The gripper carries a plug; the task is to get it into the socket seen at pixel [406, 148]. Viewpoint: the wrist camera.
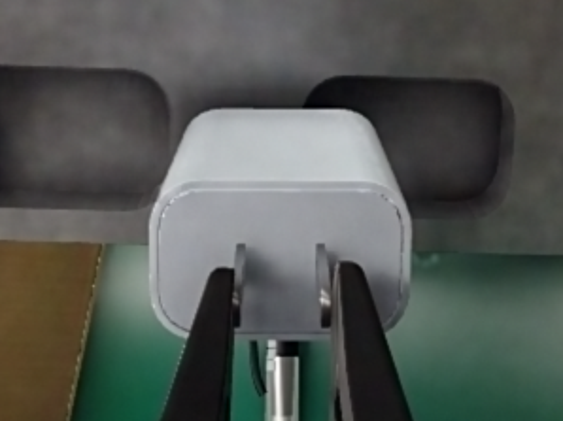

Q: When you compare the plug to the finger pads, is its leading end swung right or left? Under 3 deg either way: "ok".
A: ok

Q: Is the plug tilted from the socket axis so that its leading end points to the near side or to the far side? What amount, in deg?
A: far side, 1.6 deg

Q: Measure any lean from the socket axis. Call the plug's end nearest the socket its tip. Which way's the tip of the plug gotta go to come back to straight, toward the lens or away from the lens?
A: Toward

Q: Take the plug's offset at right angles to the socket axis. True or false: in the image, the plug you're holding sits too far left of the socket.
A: True

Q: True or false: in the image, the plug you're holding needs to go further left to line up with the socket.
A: False

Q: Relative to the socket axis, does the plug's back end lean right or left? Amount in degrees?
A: right, 0.6 deg

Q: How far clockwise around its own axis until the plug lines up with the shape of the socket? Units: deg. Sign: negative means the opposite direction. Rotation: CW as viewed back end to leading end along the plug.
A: 1.4
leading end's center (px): (280, 169)
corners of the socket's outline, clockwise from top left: (302, 73), (518, 80), (508, 221), (297, 215)
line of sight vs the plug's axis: 19.6 deg
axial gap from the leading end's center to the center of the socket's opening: 6 mm
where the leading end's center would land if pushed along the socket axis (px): (280, 160)
